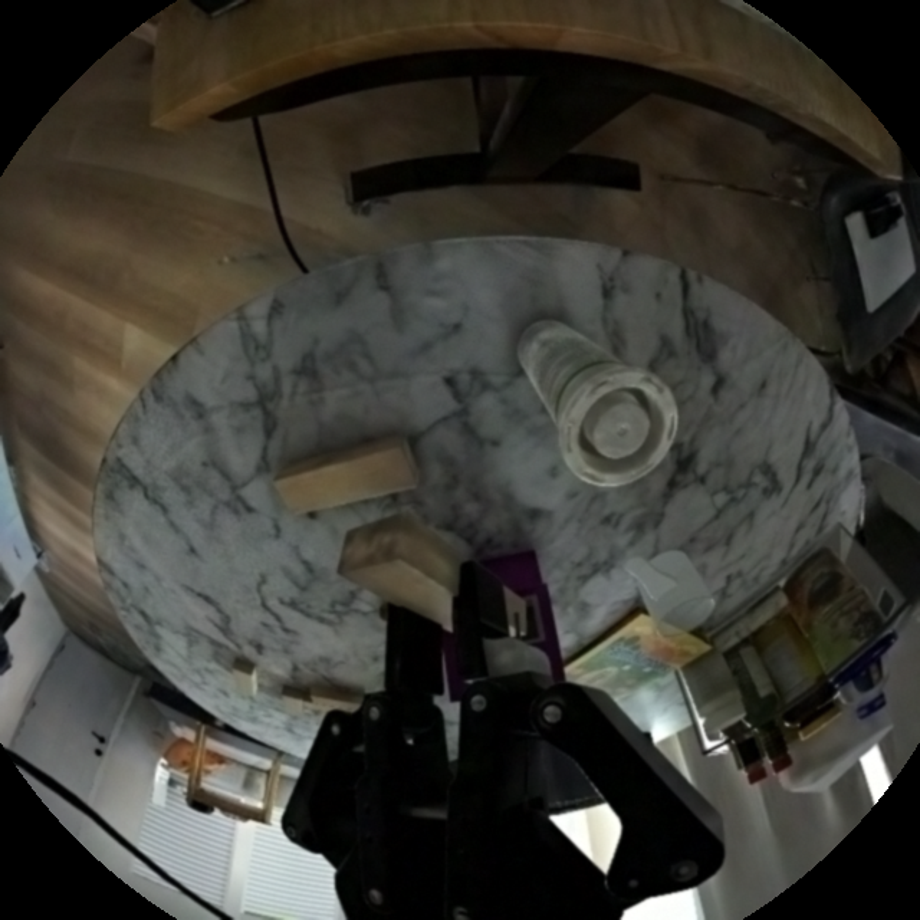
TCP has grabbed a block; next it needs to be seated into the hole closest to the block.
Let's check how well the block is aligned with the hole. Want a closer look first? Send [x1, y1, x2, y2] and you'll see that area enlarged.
[350, 480, 650, 780]
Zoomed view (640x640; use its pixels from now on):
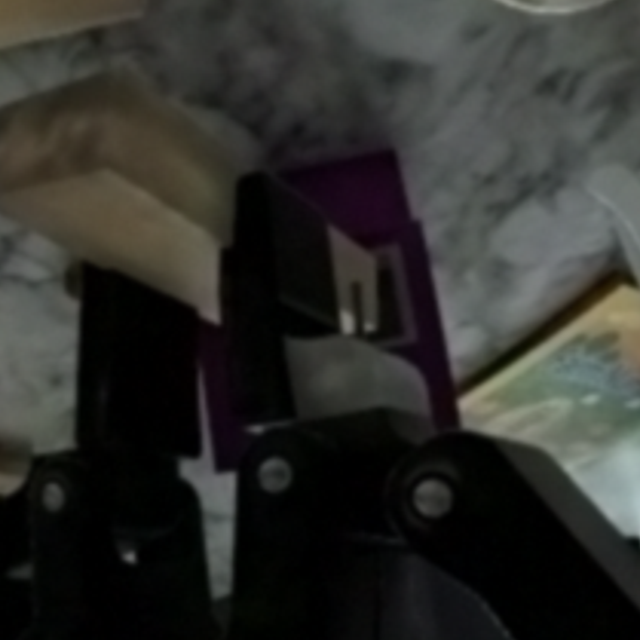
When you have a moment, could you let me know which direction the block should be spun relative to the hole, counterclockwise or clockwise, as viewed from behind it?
Counterclockwise
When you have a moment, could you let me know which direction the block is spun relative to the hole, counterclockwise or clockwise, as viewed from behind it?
Clockwise
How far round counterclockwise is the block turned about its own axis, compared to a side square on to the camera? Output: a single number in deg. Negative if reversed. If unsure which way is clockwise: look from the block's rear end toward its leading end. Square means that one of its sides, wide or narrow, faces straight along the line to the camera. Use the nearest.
34
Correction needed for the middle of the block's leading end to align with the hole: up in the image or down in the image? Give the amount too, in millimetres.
down, 0.1 mm
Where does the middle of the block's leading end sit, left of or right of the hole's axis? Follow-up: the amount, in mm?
left, 0.7 mm
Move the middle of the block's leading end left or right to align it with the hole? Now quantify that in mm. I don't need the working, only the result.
right, 0.7 mm
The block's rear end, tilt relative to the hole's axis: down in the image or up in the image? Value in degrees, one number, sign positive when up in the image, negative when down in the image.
14
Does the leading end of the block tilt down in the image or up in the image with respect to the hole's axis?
down
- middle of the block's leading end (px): (320, 303)
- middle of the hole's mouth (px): (331, 307)
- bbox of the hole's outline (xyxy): [260, 252, 404, 359]
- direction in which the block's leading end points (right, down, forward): [0.54, 0.59, 0.60]
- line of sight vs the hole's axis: 6 degrees
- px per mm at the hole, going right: 4.7
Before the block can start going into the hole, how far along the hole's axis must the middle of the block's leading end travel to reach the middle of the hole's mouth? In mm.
Can't tell exactly from nearly end-on: about 1 to 19 mm. A side view would settle it.
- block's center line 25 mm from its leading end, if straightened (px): (304, 296)
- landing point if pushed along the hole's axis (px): (328, 306)
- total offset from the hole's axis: 0.8 mm
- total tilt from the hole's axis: 26 degrees
